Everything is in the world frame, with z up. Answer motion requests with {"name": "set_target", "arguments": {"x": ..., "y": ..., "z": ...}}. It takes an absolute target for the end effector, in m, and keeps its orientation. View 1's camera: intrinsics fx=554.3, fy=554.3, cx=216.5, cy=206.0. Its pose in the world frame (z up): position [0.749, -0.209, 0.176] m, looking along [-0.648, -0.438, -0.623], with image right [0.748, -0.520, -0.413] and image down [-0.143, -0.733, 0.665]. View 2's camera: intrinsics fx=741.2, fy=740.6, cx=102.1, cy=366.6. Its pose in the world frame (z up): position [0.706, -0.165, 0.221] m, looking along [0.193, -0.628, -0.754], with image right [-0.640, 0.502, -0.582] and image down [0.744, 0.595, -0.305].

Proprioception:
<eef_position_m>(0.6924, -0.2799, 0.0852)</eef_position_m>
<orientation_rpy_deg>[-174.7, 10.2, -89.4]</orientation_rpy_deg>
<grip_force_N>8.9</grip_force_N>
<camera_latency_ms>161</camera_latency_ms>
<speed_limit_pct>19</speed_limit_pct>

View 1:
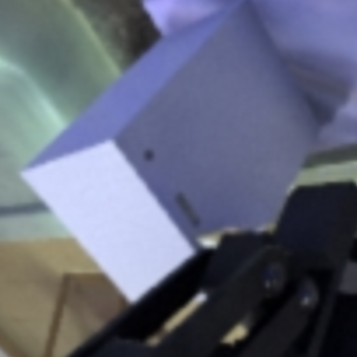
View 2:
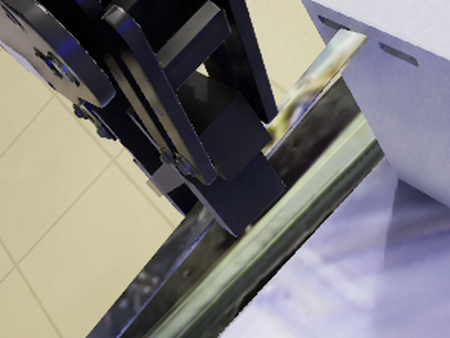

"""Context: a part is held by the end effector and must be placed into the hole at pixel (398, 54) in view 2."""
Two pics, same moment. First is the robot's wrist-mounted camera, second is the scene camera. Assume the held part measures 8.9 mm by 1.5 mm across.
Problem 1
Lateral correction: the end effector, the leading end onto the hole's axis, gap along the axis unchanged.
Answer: {"name": "set_target", "arguments": {"x": 0.6924, "y": -0.2698, "z": 0.0819}}
